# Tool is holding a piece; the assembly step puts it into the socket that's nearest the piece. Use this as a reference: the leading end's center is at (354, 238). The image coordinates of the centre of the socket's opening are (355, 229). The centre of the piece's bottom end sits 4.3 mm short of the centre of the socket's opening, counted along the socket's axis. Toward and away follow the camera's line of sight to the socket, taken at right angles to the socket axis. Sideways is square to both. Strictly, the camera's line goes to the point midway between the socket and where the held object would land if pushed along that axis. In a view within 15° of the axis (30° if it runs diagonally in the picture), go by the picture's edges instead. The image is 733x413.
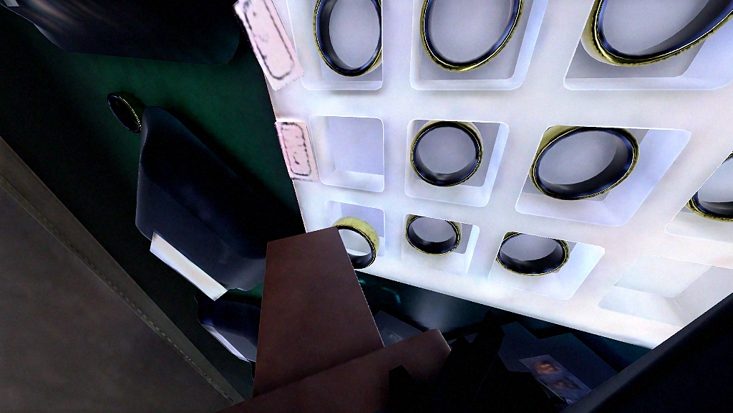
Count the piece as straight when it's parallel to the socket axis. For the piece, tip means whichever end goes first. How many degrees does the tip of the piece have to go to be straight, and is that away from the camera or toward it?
6°, toward the camera

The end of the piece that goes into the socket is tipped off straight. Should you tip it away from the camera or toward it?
toward

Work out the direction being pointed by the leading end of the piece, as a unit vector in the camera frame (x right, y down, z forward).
[0.30, -0.49, 0.82]

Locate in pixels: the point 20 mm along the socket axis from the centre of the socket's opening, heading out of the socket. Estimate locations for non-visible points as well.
(335, 261)

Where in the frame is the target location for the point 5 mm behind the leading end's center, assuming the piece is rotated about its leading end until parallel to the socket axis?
(350, 246)
